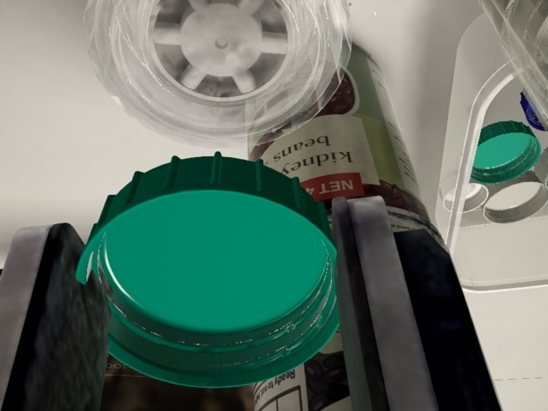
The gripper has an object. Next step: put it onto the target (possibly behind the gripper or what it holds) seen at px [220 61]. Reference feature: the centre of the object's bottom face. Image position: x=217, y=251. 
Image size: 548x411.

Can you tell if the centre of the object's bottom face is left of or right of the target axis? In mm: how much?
Left, 0.1 mm

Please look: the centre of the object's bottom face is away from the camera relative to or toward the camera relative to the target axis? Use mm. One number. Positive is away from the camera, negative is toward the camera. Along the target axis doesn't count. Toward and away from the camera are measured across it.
17.2

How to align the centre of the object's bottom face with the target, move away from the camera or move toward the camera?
Toward

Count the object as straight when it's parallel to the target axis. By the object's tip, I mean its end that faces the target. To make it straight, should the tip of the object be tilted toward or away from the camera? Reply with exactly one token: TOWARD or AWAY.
TOWARD

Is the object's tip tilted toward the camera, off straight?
No.

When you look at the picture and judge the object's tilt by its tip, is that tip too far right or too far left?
The tip is too far right.

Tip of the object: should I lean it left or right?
Left.

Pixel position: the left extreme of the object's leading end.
x=94, y=248

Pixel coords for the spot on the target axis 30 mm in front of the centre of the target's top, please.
x=218, y=187

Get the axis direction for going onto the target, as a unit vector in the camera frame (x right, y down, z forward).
[-0.06, -0.76, 0.64]

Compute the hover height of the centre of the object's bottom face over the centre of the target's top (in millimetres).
28.6 mm

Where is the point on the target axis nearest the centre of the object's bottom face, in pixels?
x=218, y=180

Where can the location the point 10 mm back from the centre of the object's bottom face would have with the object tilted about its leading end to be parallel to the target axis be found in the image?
x=216, y=305

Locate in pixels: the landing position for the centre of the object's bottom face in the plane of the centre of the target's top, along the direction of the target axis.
x=219, y=134

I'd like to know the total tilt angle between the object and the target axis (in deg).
14°
